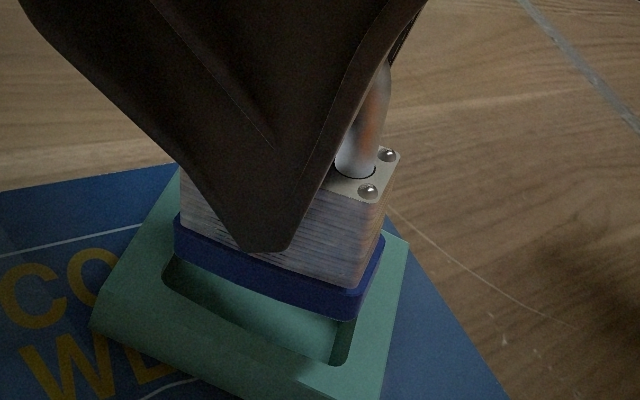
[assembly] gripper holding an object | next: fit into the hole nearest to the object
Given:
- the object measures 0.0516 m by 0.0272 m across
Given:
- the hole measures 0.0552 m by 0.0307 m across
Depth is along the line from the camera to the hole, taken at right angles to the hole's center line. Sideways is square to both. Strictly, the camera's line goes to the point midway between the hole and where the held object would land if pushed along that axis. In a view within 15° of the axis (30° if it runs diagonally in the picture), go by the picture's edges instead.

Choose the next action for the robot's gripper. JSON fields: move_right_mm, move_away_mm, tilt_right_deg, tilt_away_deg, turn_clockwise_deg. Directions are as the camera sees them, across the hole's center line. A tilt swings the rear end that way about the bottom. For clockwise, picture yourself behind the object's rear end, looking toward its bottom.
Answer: {"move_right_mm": 1.8, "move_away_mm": -1.1, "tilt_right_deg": 18, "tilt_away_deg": 0, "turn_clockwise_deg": -8}

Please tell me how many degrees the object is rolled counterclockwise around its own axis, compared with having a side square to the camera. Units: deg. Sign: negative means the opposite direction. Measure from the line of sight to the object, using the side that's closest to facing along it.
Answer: -19
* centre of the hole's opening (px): (267, 287)
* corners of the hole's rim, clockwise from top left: (198, 205), (364, 288), (342, 376), (152, 284)
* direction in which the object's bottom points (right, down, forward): [-0.13, 0.74, 0.66]
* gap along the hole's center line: 0.0102 m
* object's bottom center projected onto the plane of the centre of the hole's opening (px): (263, 280)
